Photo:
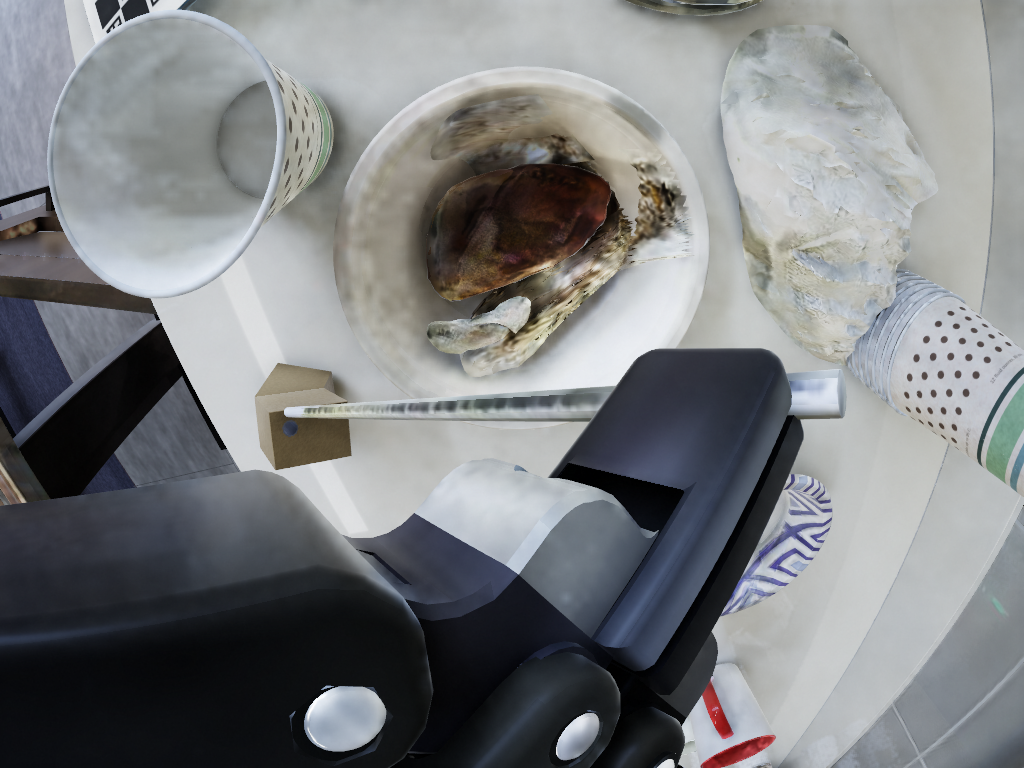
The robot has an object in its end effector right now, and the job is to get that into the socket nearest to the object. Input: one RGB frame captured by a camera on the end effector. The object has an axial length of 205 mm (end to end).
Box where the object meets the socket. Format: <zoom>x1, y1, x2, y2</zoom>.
<zoom>240, 360, 340, 460</zoom>
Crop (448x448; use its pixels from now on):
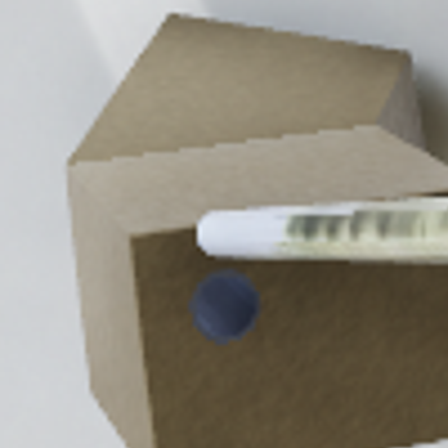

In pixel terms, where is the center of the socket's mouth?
[225, 306]

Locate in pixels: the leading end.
[218, 234]

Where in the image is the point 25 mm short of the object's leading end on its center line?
[294, 232]

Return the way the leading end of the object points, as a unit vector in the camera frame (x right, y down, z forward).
[-0.66, 0.05, 0.75]

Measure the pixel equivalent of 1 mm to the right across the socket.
9.6

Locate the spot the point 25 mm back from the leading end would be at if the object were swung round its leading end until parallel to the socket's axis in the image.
[283, 292]

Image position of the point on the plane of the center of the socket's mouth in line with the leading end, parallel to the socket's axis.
[211, 227]

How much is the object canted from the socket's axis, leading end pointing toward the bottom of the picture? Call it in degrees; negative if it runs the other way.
12

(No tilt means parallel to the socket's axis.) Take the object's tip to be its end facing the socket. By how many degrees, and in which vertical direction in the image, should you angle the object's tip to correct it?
12° up

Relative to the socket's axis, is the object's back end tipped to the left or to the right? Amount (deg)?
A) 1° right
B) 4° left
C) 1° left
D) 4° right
D

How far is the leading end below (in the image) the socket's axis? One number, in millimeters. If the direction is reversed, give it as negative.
-8.2

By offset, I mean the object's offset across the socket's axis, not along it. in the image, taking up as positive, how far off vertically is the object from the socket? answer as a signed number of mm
+8.2 mm

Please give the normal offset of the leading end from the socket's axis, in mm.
8.2
